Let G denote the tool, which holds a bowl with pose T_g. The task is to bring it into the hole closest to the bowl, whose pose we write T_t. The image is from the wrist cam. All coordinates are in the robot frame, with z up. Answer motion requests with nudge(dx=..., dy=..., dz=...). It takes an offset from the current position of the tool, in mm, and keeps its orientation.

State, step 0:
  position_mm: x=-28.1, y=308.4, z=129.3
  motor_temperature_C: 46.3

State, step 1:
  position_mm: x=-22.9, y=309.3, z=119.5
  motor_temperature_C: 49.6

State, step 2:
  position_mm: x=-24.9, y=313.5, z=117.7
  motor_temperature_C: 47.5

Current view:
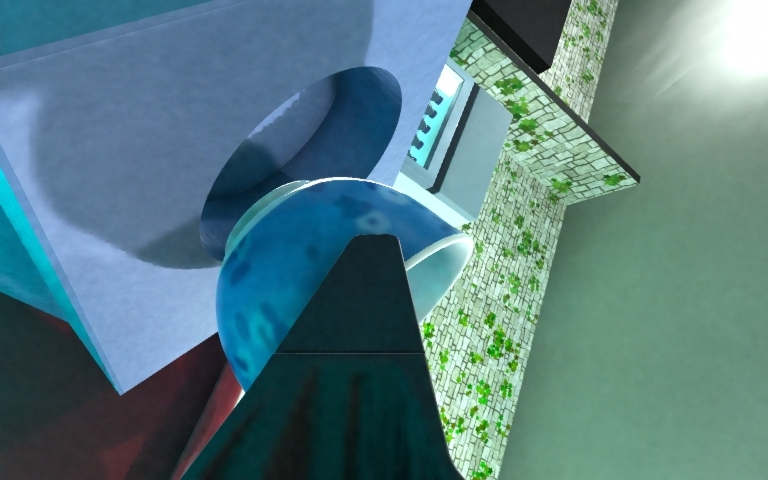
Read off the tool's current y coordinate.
313.5 mm
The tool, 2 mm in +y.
nudge(dx=0.0, dy=2.0, dz=0.0)
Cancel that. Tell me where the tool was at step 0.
x=-28.1, y=308.4, z=129.3
